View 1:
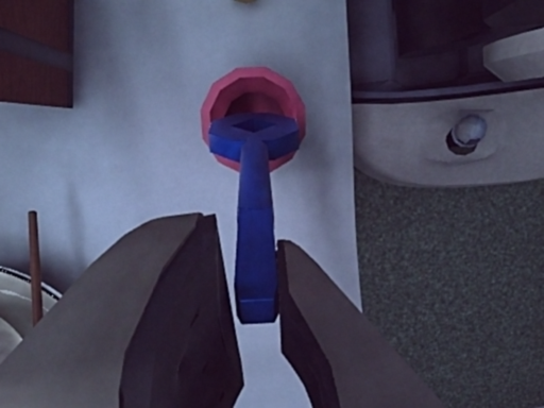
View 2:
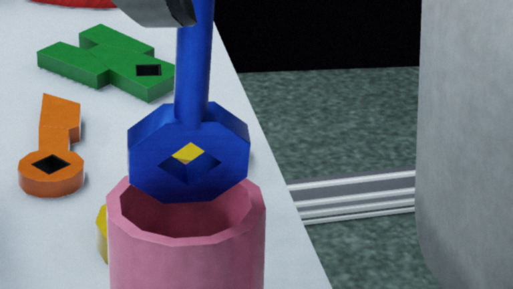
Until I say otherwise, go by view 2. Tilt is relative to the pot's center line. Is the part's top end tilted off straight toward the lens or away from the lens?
Toward the lens, 18 degrees.

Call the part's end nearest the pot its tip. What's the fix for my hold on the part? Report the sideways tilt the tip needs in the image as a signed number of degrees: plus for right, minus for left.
2°

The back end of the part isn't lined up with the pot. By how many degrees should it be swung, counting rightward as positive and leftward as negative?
-2°

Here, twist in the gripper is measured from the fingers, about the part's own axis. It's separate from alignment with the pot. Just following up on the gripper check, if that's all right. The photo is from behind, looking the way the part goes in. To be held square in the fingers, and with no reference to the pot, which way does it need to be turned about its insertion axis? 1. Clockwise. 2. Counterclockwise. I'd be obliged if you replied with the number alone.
2

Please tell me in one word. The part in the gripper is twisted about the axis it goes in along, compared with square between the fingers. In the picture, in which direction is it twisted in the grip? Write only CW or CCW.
CW
